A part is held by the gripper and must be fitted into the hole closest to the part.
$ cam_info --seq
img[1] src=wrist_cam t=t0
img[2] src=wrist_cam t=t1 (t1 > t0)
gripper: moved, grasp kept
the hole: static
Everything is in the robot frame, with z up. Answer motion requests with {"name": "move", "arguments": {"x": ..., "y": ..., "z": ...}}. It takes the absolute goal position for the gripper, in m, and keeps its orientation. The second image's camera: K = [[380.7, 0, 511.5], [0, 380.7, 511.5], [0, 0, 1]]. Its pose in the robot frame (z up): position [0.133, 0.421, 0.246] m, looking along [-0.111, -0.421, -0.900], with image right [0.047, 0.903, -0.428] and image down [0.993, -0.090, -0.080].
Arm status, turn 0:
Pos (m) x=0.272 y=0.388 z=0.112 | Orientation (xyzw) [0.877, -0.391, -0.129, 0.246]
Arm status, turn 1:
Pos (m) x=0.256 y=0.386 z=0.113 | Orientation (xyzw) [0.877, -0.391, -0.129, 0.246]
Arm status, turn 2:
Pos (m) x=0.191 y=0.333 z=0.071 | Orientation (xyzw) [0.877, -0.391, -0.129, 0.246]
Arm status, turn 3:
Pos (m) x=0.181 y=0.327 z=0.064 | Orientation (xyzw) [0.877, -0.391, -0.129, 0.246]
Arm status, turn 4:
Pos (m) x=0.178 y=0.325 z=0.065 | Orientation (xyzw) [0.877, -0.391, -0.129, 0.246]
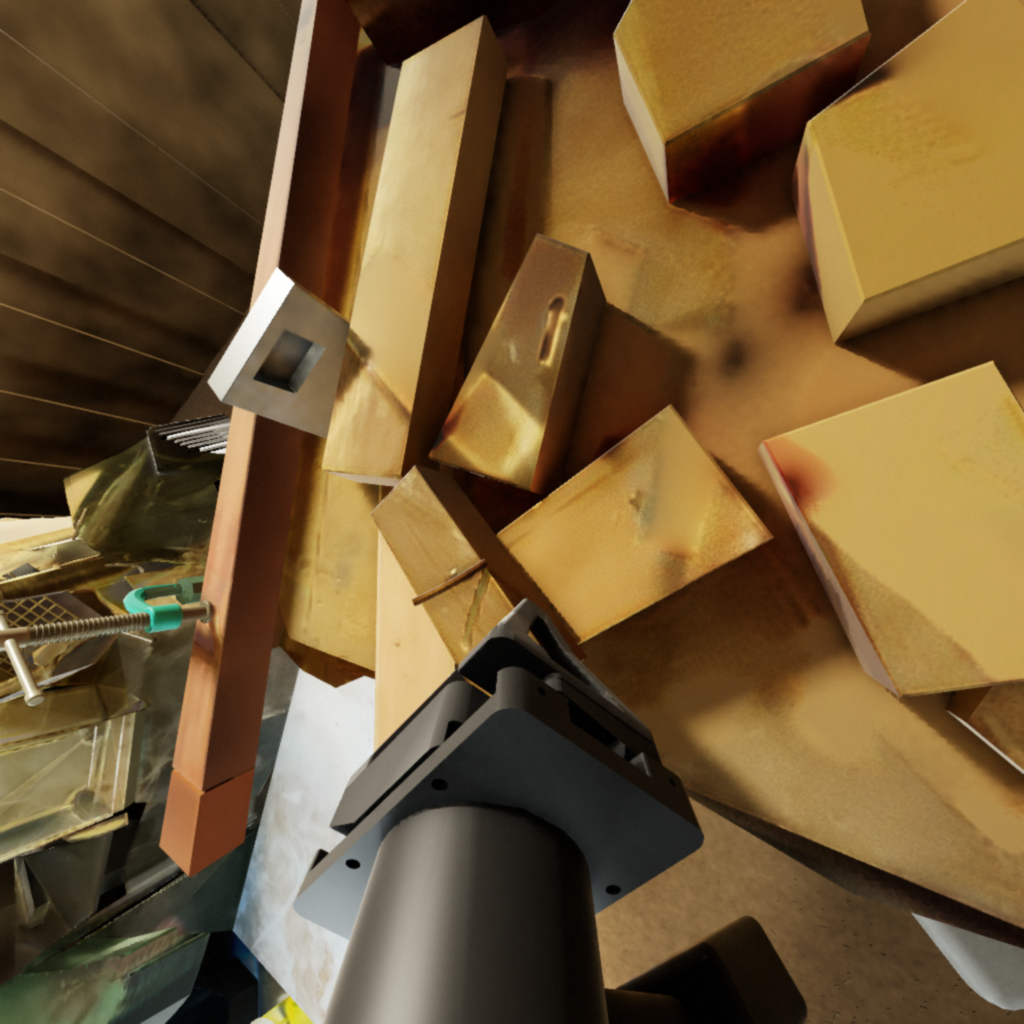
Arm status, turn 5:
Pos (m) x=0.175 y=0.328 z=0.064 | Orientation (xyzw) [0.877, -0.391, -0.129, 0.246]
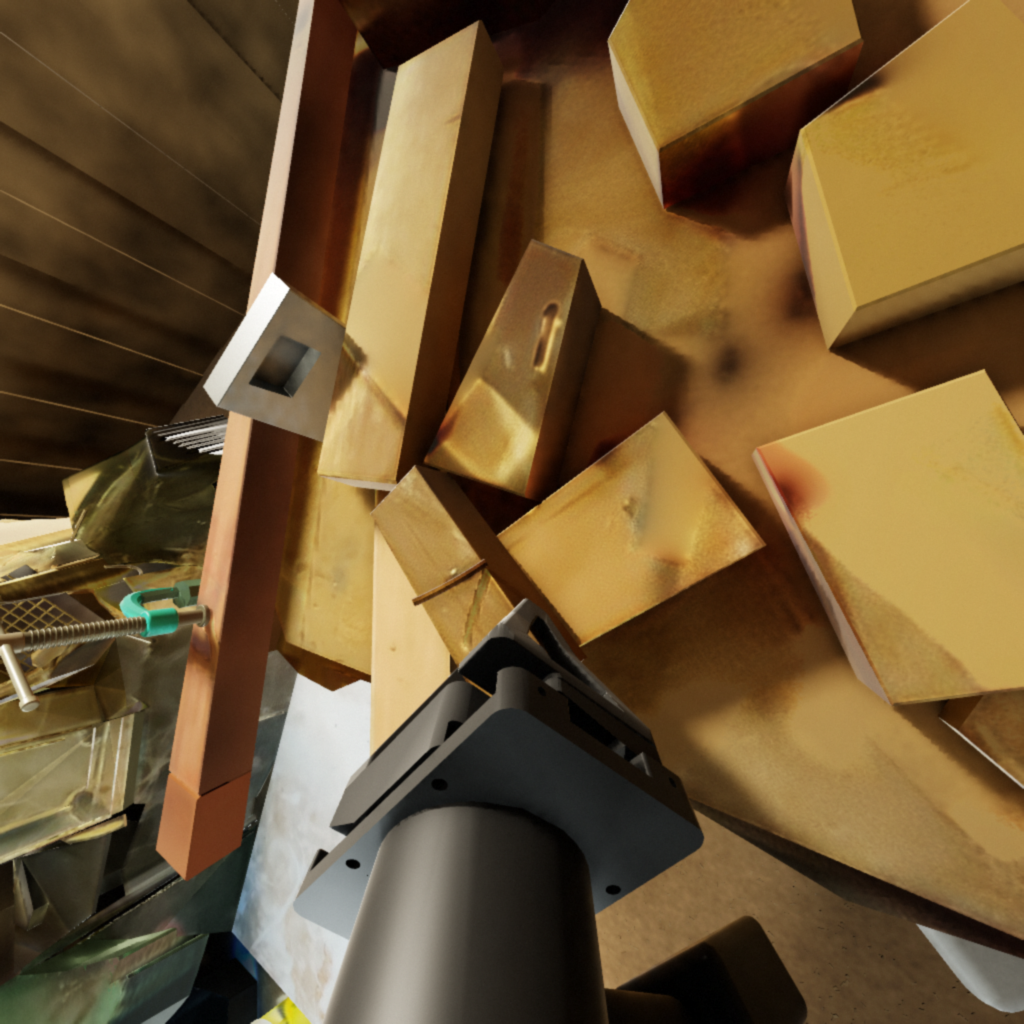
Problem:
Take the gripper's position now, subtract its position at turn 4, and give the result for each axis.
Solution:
x=-0.003 y=0.003 z=-0.001
